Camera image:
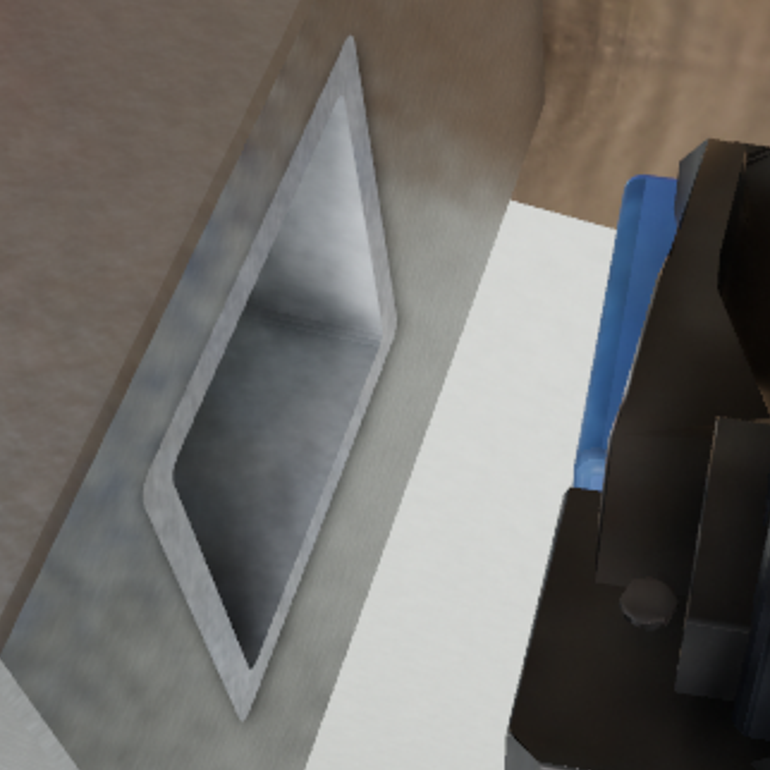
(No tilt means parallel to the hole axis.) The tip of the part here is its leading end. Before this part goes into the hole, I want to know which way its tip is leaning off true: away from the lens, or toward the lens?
Toward the lens

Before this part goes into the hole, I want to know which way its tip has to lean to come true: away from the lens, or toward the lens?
Away from the lens

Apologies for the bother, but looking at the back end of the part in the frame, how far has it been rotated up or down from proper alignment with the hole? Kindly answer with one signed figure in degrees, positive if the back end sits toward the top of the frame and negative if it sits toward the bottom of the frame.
+5°

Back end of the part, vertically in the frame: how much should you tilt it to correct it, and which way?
5°, down

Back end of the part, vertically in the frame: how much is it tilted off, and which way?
5°, up
